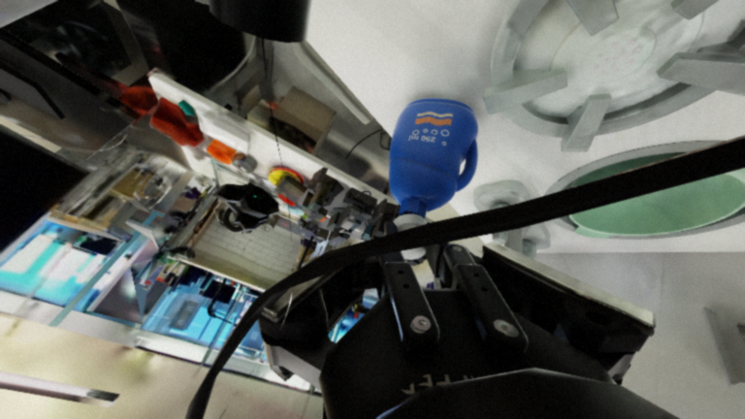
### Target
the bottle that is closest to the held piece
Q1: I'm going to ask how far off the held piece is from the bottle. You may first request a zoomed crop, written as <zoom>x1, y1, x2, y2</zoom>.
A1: <zoom>370, 180, 470, 280</zoom>
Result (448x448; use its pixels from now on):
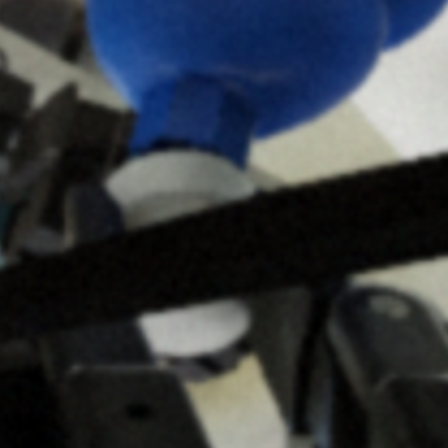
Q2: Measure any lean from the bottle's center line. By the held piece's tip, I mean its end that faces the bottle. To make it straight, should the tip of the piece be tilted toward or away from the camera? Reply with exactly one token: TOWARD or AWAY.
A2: TOWARD
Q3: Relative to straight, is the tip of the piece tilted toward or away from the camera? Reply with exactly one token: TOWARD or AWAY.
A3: AWAY
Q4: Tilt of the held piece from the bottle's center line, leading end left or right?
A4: left
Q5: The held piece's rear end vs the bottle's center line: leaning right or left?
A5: right
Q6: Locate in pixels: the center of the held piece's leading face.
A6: (176, 198)
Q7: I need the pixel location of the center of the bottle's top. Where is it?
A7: (185, 169)
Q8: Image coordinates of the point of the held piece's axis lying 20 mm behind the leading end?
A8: (186, 305)
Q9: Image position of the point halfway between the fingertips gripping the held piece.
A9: (172, 236)
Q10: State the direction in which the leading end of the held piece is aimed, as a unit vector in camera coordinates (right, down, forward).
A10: [0.03, -0.75, 0.66]
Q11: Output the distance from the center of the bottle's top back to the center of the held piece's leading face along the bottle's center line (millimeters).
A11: 4.3 mm
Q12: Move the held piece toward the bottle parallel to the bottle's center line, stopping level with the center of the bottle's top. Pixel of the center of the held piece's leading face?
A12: (182, 175)
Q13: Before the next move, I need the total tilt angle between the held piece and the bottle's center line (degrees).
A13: 19 degrees
